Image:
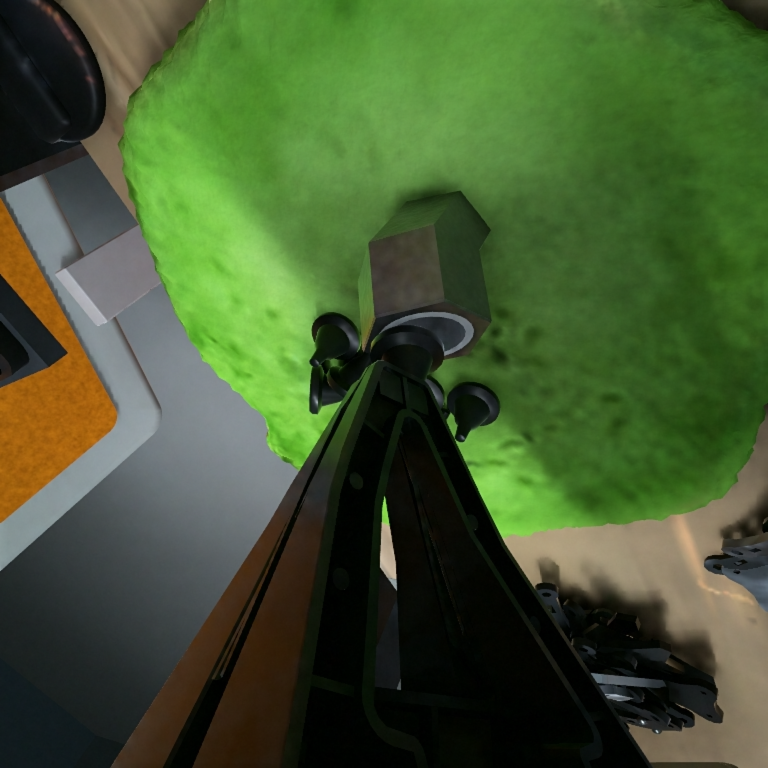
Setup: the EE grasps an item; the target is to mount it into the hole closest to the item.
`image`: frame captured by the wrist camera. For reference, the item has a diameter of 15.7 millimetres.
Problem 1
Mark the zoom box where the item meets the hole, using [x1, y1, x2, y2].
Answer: [300, 230, 520, 450]
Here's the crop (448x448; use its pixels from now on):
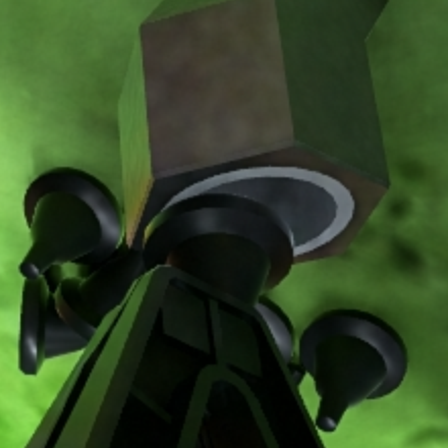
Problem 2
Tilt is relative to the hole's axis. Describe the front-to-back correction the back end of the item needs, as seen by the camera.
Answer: Leaning away from the camera
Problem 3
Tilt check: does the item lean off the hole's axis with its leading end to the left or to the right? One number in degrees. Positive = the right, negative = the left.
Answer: 5
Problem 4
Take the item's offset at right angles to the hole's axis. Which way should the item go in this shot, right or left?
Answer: It should go right.
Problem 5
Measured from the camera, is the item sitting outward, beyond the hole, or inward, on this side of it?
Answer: Inward
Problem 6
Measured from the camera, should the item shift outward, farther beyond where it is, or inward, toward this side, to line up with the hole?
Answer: Outward
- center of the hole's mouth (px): (255,219)
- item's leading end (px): (218,237)
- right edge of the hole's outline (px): (337,209)
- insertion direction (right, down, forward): [-0.08, -0.91, 0.42]
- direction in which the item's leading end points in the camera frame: [0.03, -0.81, 0.59]
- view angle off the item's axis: 50 degrees
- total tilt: 13 degrees
